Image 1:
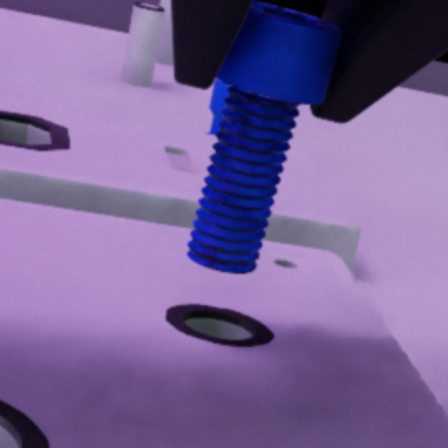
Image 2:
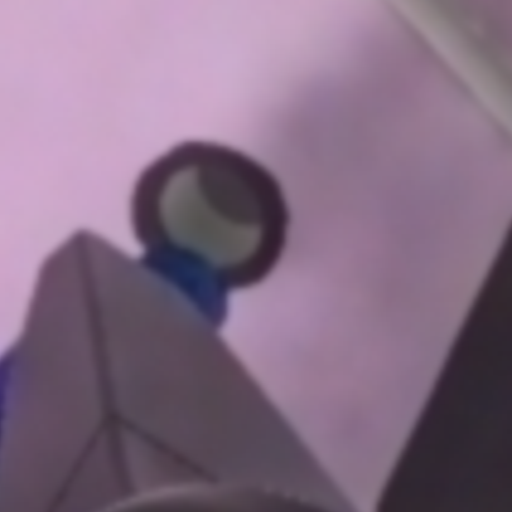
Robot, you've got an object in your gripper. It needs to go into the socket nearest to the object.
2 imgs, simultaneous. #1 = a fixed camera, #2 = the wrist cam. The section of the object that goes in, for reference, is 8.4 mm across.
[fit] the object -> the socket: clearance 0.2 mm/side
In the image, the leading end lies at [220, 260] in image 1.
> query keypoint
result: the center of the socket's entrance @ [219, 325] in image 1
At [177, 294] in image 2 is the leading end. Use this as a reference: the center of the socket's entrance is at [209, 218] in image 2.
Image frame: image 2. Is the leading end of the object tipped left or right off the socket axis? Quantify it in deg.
1 degree left

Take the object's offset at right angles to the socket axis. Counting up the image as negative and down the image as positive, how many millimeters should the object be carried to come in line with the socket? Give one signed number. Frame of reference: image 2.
-3 mm

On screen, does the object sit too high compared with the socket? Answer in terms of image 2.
No
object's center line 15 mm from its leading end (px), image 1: [251, 133]
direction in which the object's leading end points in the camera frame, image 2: [0.21, -0.27, 0.94]
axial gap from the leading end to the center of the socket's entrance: 9 mm
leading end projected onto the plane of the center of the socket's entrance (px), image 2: [213, 253]
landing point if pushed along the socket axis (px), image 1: [206, 329]

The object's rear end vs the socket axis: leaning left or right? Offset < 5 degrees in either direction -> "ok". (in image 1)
ok

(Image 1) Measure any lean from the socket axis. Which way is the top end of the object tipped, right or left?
It's tipped right.
